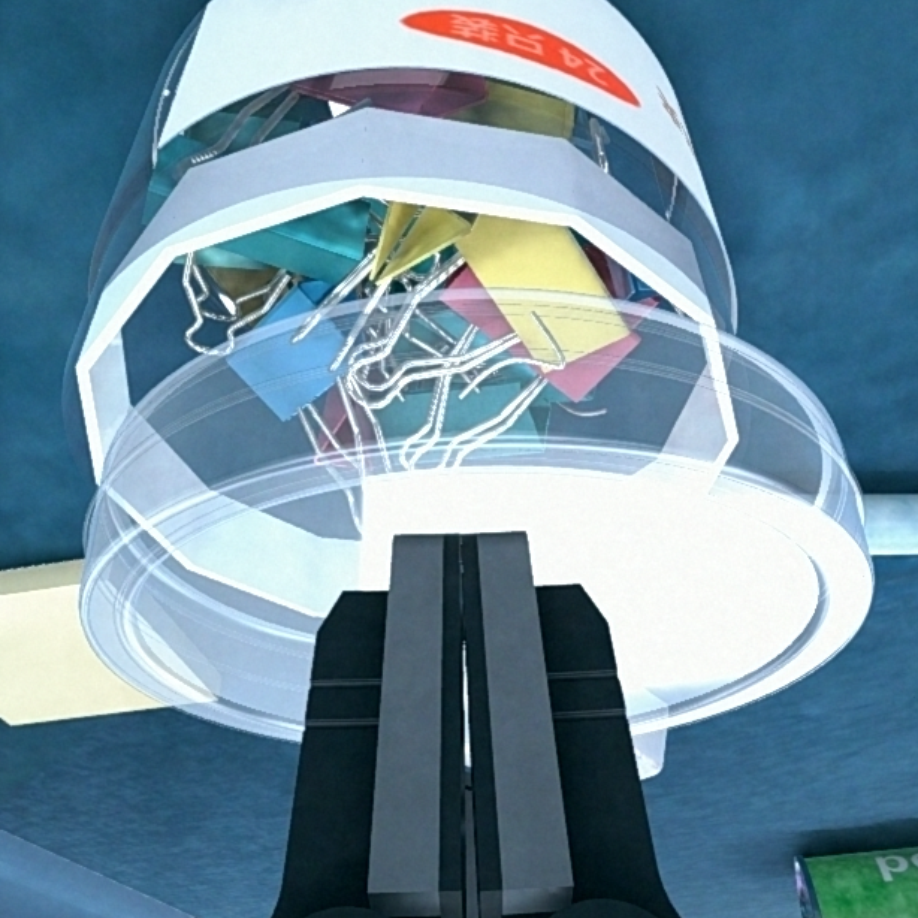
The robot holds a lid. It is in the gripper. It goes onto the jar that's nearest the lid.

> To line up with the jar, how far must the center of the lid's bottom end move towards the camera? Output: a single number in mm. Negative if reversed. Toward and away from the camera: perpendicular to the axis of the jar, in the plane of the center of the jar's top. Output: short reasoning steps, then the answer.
Leading end at [475, 526], jar at [413, 462]
Gap along the axis ≈ 7.4 mm
Pushed straight on, it lands at [473, 486]
Its miss has a component of 24.2 px farther from the camera
Scale that way ≈ 4.3 px/mm
Offset = 24.2 / 4.3 = 5.6 mm
=> 5.6
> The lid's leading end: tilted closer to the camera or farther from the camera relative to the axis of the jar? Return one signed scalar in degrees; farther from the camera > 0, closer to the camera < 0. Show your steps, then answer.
If it were straight, the lid would be seen about 54° from end-on
It's seen about 62° from end-on
Its tail end leans 62 - 54 = 8° farther from the camera, so its leading end points closer to the camera
=> -8
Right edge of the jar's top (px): [731, 460]
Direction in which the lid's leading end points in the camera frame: [-0.03, -0.83, 0.55]
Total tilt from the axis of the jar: 7°
